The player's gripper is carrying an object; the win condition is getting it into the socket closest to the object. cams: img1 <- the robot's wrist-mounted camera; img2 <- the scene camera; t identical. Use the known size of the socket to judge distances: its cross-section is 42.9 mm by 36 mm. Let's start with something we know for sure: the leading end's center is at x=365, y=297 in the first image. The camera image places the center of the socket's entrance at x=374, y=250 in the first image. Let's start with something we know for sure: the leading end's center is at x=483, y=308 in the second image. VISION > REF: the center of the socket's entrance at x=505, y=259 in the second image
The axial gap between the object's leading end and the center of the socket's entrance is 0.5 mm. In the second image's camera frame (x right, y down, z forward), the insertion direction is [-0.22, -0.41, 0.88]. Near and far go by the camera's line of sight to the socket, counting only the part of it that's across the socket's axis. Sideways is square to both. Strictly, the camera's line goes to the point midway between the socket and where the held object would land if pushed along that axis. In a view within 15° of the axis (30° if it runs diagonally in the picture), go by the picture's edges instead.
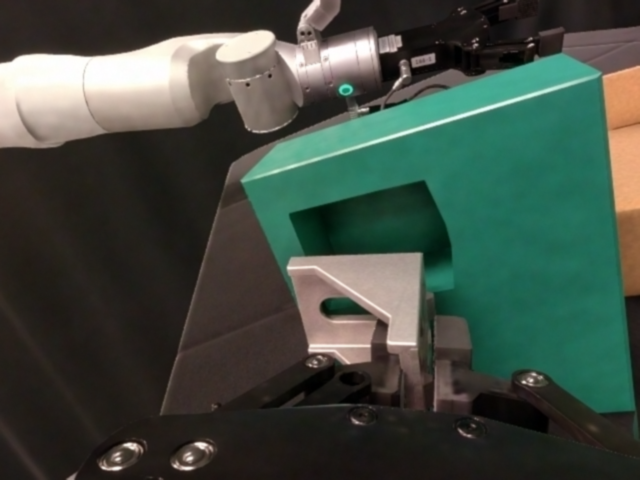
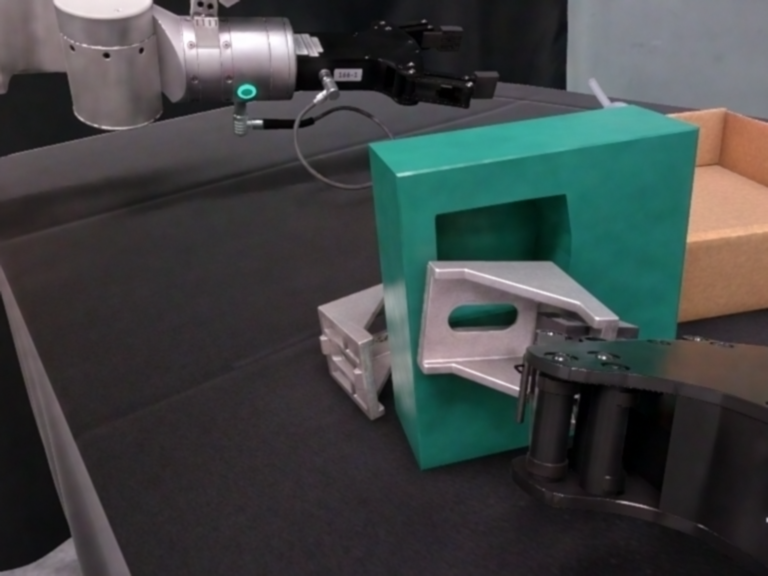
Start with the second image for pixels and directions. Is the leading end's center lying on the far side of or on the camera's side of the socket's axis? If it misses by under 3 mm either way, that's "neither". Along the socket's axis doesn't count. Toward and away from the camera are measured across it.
Far side
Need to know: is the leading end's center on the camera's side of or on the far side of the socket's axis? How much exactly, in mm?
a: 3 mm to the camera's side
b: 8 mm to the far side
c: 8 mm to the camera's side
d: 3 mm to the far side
b
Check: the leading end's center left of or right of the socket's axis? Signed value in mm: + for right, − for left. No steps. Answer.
-15
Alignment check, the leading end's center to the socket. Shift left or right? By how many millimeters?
15 mm right
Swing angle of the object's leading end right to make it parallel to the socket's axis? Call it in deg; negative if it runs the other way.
0
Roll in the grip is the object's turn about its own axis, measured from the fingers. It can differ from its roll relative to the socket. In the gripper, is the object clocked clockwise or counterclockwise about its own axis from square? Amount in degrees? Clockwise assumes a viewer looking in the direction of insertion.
5° counterclockwise
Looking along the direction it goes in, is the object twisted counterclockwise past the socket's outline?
No.
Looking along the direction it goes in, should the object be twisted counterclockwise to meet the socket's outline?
Yes.
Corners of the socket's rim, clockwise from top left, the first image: x=287, y=213, x=432, y=176, x=462, y=287, x=328, y=310
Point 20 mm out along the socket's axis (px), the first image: x=366, y=289
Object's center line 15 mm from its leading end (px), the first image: x=358, y=328
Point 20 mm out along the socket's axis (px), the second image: x=533, y=286
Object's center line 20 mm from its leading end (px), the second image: x=507, y=340
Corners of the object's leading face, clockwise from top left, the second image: x=428, y=299, x=538, y=295, x=534, y=318, x=426, y=322
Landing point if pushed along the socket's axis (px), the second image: x=482, y=308
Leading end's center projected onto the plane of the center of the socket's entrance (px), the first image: x=365, y=296
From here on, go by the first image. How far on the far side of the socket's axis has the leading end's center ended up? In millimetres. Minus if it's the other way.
17
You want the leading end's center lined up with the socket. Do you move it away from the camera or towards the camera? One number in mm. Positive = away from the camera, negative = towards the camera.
-17
